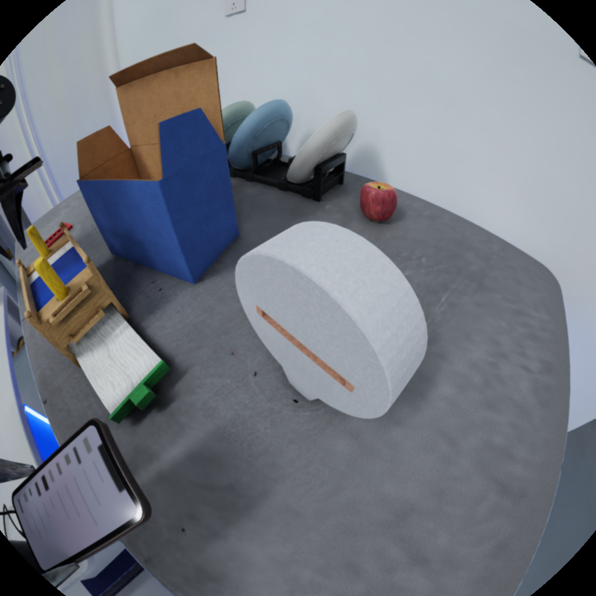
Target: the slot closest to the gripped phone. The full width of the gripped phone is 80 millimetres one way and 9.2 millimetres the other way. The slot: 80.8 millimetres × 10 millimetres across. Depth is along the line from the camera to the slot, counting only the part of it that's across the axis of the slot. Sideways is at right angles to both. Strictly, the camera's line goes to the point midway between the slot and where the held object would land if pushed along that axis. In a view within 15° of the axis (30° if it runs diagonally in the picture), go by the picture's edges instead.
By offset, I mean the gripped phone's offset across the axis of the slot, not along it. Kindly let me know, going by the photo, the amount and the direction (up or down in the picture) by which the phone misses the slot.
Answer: Up, 15 mm

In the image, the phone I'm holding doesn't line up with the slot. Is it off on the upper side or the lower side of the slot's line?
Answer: upper

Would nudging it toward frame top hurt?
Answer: Yes

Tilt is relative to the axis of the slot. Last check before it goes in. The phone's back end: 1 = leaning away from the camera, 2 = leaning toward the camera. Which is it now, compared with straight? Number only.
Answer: 1

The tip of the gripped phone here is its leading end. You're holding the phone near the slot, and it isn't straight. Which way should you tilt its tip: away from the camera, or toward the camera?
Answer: away

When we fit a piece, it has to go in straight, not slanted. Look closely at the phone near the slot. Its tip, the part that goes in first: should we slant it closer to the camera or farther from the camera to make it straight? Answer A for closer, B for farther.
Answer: B
